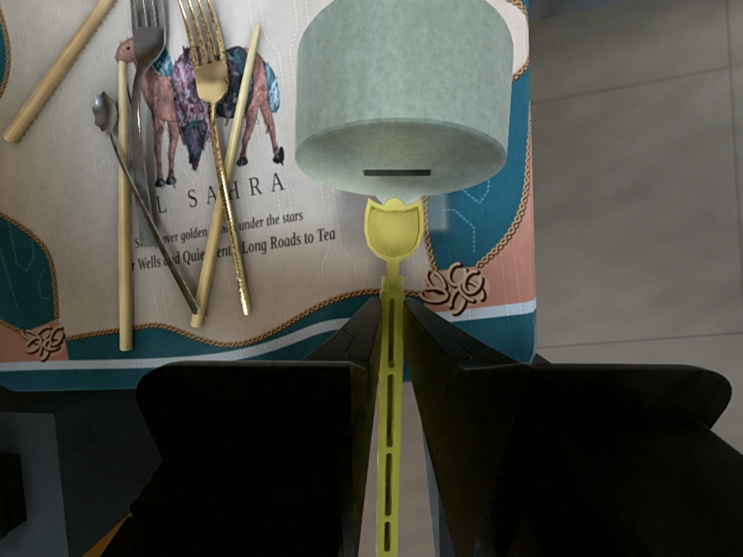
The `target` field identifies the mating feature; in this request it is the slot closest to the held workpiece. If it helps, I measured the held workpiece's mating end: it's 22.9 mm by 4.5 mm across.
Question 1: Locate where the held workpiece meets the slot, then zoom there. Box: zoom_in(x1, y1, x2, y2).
zoom_in(260, 40, 610, 390)
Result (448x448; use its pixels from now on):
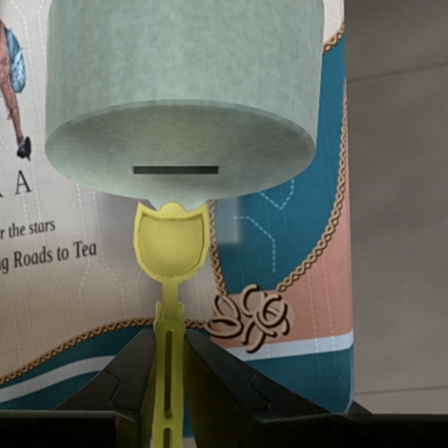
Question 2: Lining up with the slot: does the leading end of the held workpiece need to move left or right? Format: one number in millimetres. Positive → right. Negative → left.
+0.5
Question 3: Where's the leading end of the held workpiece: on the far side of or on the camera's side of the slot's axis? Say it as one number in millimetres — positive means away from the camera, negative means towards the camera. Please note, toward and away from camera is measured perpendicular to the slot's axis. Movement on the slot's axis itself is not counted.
+1.5
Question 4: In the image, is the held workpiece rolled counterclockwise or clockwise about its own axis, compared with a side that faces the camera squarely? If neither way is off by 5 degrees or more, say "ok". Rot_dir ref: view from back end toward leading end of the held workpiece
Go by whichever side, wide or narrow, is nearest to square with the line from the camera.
clockwise
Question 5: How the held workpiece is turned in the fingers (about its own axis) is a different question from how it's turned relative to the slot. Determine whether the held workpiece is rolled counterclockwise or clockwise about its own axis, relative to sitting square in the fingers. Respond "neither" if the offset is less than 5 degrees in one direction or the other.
neither
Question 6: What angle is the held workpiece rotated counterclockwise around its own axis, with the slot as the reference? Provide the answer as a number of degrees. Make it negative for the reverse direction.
-8
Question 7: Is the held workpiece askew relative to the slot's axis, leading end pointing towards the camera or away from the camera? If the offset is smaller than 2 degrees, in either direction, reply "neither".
towards
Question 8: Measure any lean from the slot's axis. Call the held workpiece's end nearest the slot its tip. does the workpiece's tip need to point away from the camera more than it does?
yes
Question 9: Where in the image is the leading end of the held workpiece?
(171, 202)
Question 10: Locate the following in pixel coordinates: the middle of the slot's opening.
(175, 170)
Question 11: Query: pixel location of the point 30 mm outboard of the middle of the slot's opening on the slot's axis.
(170, 273)
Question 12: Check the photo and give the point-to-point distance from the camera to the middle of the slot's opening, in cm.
10.6 cm
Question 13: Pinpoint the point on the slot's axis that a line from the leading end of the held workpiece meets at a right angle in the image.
(173, 201)
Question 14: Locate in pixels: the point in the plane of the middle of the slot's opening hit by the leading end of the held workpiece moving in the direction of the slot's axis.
(173, 171)
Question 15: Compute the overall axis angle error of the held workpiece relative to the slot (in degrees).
4 degrees
